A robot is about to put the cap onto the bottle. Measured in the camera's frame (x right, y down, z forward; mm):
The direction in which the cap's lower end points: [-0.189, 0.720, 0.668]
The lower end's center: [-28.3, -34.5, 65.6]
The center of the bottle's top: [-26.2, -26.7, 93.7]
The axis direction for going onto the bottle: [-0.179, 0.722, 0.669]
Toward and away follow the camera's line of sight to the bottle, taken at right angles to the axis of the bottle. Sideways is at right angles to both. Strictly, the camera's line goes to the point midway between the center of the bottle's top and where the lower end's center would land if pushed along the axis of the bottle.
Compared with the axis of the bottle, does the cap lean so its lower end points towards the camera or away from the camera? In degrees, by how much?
0.2° away

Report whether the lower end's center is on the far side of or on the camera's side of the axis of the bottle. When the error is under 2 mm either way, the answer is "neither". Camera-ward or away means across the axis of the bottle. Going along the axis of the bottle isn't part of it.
Camera's side

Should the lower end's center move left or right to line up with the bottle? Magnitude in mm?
10.3 mm right

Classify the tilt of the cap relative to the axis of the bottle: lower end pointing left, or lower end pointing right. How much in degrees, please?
0.5° left
